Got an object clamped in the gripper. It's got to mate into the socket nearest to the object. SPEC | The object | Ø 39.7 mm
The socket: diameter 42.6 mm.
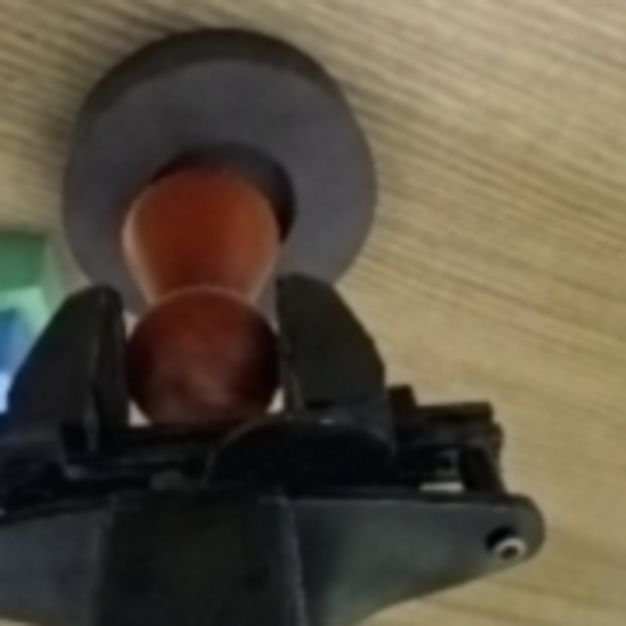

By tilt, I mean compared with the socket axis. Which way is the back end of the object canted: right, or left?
It's canted left.

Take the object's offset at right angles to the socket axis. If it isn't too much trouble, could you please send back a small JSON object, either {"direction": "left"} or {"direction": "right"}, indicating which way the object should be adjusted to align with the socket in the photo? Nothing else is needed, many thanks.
{"direction": "right"}

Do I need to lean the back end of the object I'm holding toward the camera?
No.

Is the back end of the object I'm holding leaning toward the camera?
Yes.

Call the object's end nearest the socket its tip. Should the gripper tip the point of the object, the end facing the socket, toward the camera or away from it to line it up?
Toward the camera

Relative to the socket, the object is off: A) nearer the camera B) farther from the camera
A

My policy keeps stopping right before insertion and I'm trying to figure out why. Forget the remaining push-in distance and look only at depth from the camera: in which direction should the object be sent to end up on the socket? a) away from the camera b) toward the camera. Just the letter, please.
a
